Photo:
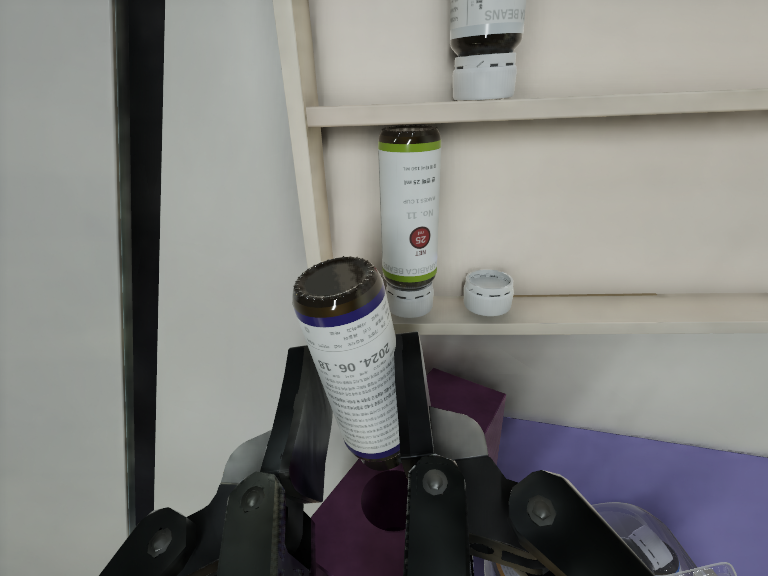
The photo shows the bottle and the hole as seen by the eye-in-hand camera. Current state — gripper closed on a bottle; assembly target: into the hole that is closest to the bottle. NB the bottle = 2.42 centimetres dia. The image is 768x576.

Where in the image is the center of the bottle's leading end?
(384, 446)
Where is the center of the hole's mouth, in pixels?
(393, 498)
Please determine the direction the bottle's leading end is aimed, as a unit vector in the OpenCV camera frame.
[0.19, 0.83, 0.53]
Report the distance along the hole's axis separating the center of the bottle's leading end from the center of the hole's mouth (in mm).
30.3
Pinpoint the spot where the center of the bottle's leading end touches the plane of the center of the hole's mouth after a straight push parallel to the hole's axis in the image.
(387, 501)
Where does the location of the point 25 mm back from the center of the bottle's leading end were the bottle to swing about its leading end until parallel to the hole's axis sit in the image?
(381, 391)
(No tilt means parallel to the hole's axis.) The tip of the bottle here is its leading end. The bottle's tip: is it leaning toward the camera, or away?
away
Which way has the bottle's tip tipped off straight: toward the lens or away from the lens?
Away from the lens, by 4°.
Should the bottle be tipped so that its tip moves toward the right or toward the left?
Its tip should move toward the left.
